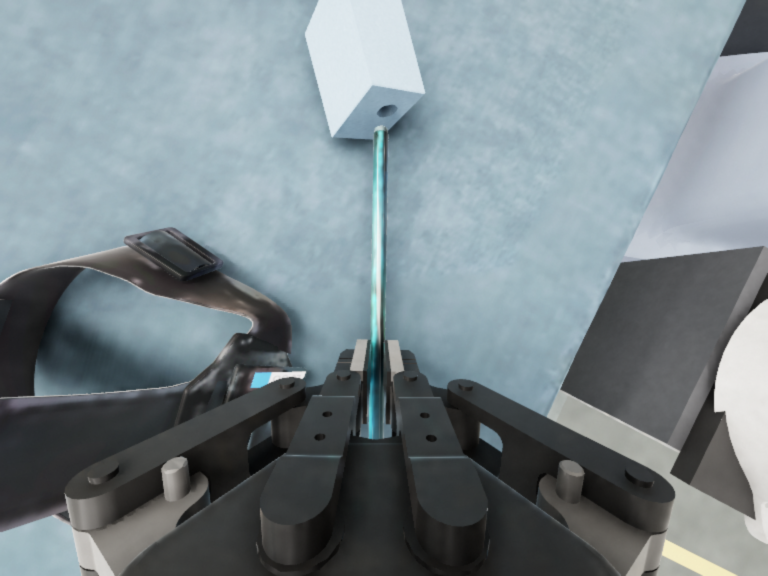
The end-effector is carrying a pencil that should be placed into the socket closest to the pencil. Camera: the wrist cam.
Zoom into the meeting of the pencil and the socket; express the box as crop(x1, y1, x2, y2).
crop(340, 80, 440, 180)
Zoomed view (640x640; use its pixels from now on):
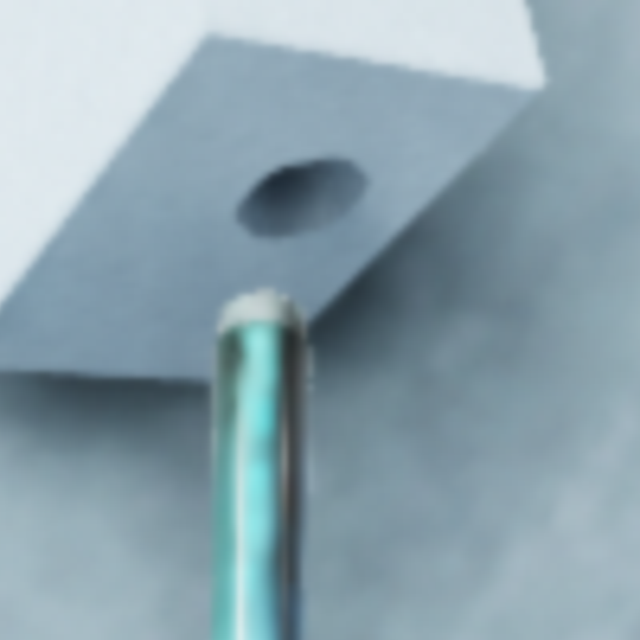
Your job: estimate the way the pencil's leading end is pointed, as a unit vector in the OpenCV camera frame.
[0.02, -1.00, 0.01]
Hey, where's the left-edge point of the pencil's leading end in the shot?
(221, 309)
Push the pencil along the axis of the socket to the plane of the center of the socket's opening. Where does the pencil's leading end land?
(235, 201)
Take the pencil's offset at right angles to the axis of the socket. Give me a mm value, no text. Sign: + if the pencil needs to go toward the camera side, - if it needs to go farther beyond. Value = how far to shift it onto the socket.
-3
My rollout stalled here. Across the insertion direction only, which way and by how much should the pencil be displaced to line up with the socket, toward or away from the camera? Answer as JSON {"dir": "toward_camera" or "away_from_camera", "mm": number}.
{"dir": "away_from_camera", "mm": 3}
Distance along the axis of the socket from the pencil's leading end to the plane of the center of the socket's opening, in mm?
8 mm
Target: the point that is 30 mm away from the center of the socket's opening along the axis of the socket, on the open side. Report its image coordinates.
(398, 568)
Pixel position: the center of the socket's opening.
(302, 199)
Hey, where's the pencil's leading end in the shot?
(263, 307)
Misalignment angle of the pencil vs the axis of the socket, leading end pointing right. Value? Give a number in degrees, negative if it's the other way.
+15
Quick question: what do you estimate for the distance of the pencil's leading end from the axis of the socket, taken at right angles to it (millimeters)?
6 mm
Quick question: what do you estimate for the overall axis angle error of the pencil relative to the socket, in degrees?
16°
